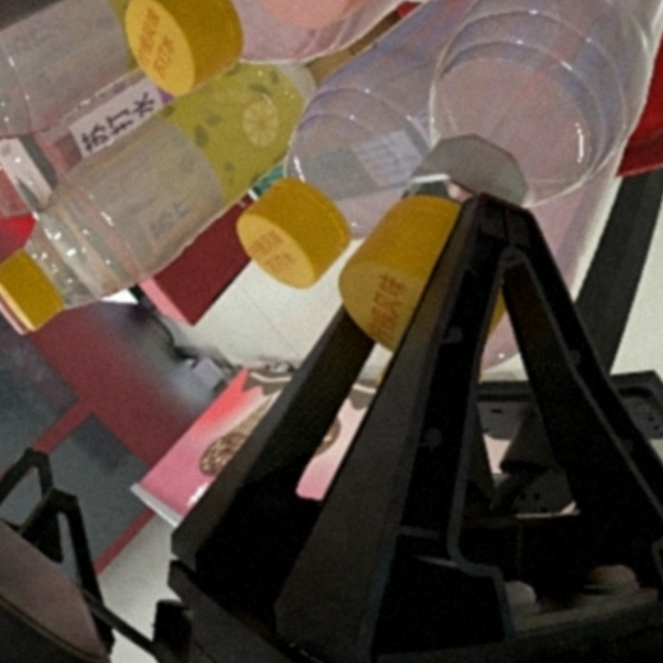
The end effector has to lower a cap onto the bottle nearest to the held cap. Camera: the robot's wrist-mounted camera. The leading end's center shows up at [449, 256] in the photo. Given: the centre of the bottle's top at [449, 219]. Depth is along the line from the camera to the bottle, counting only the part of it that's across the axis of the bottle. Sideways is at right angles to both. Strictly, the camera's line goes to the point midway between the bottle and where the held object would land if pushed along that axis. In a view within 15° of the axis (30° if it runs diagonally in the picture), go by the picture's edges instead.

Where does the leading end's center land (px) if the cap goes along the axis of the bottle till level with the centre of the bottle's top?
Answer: [472, 222]

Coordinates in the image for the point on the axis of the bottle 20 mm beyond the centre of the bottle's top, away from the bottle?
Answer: [405, 281]

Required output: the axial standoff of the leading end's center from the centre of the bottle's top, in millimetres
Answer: 11.1 mm

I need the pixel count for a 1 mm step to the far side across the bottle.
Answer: 2.9

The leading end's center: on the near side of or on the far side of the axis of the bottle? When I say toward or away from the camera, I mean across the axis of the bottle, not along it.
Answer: near side
